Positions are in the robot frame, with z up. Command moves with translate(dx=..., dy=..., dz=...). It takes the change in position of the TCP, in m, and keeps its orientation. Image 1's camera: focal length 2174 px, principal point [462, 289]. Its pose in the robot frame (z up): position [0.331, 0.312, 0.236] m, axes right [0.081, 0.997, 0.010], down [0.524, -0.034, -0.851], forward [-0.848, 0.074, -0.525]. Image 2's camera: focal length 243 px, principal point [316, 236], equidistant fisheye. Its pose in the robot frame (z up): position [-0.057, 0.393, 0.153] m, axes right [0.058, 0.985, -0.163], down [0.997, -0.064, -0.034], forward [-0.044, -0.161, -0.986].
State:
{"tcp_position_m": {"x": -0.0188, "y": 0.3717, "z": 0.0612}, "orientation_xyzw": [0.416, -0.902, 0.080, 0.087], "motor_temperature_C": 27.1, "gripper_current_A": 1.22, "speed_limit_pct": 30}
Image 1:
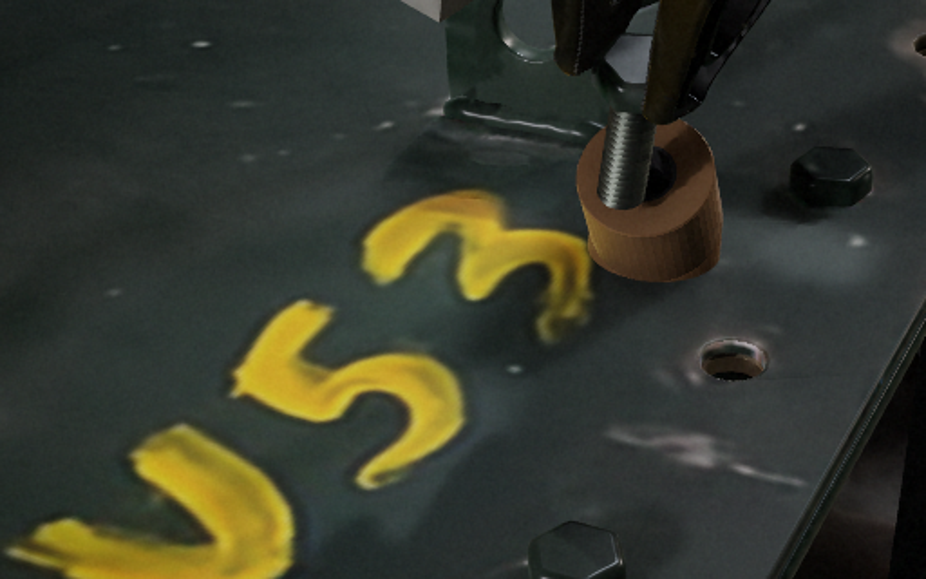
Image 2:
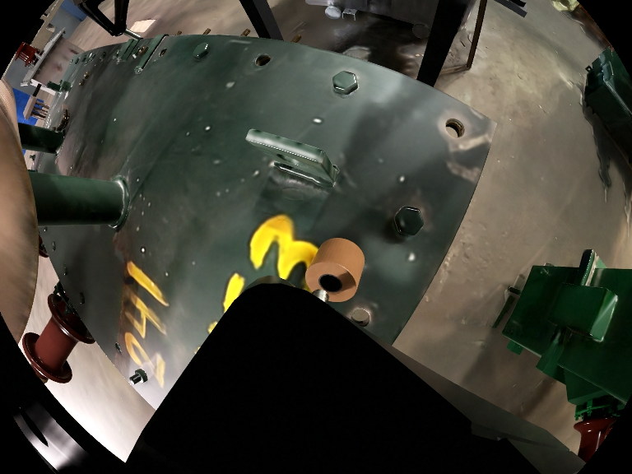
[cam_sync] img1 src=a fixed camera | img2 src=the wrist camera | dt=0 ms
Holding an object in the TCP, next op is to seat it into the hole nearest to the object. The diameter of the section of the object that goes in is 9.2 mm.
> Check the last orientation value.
[0.416, -0.902, 0.080, 0.087]
